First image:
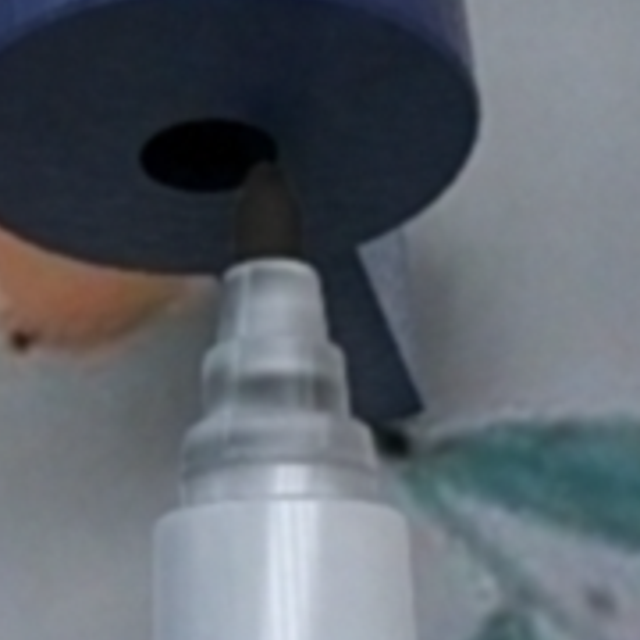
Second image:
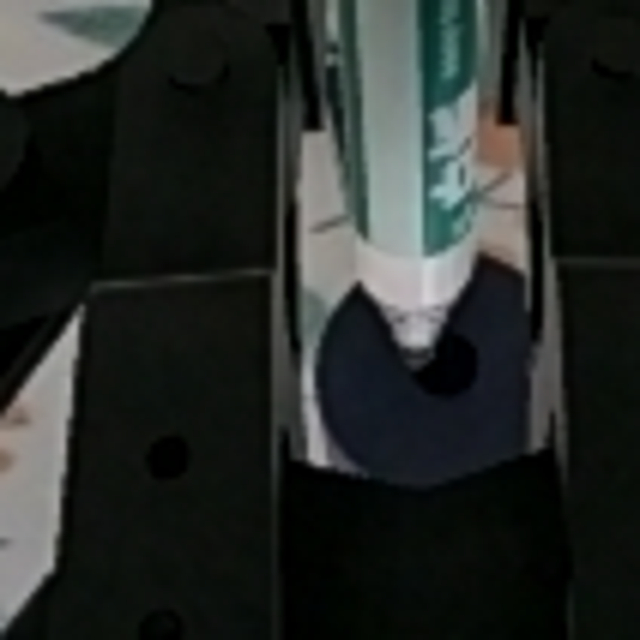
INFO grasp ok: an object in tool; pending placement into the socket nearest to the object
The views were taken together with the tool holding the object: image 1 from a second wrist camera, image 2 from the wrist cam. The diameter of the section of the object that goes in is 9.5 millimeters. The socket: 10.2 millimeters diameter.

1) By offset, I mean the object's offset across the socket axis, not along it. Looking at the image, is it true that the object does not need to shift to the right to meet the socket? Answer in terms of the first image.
Yes
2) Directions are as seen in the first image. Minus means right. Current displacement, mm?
-4.1 mm
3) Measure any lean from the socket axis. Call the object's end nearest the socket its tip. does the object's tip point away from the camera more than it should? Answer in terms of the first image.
no
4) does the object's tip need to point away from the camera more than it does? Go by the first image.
yes
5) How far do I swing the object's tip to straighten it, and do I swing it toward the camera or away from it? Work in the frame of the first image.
4°, away from the camera
